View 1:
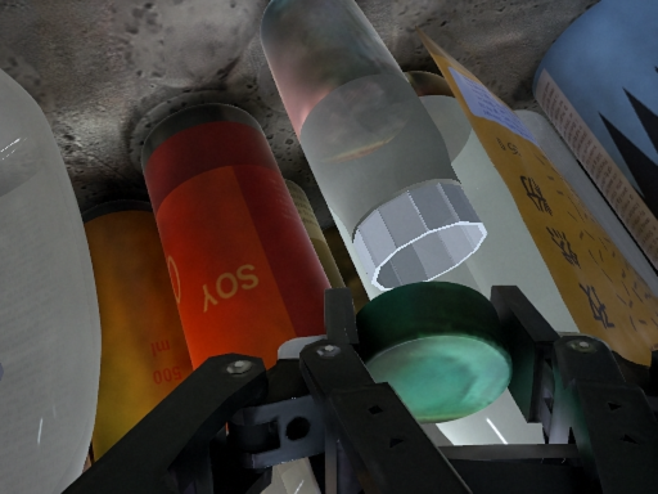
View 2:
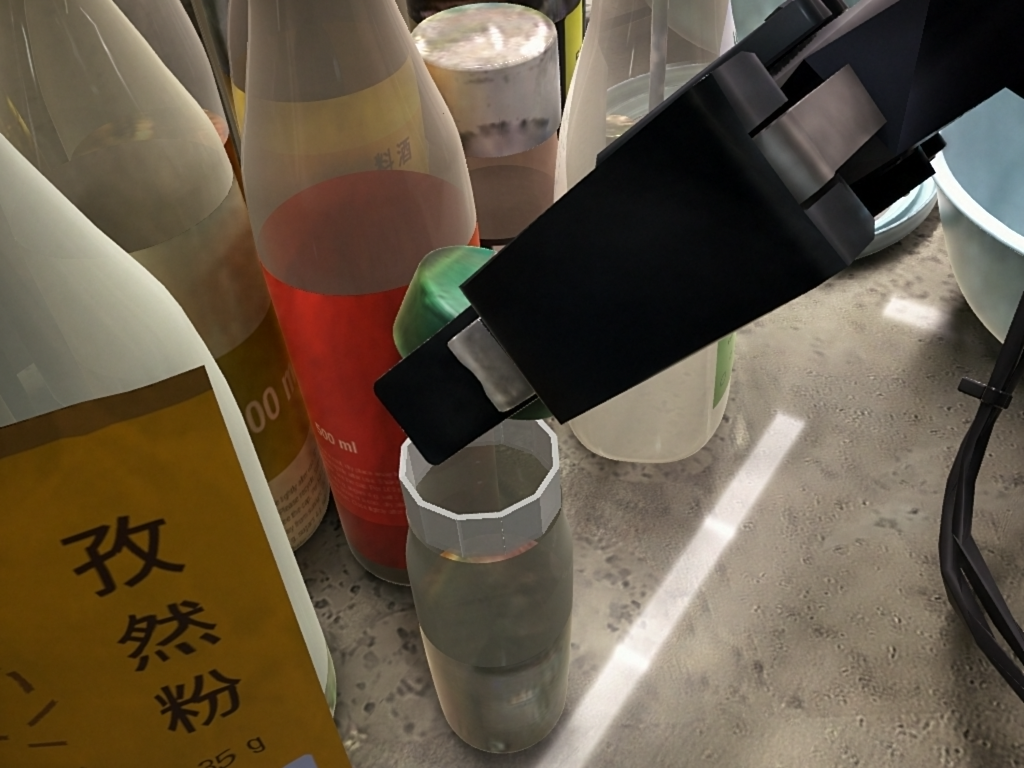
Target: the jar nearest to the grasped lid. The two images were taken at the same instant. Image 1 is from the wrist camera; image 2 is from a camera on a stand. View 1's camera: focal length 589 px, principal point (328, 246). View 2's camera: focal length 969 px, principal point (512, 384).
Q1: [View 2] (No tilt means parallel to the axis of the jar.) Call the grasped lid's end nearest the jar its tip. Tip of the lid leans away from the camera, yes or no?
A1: No

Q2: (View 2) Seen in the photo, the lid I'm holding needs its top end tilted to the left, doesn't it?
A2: Yes

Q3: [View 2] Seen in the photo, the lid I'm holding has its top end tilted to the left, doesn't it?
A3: No

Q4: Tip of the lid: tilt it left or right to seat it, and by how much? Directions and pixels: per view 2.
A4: Right by 27°

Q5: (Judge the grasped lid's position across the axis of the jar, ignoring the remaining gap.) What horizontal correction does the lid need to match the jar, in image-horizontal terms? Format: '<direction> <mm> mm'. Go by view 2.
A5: left 3.5 mm

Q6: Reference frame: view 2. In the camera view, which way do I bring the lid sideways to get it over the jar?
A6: To the left

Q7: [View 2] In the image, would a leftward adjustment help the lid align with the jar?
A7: Yes

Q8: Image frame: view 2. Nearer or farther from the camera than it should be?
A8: farther

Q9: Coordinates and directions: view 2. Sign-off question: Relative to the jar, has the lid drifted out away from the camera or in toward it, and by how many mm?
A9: Out away from the camera, 10.6 mm

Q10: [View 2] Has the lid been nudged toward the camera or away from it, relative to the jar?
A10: Away from it
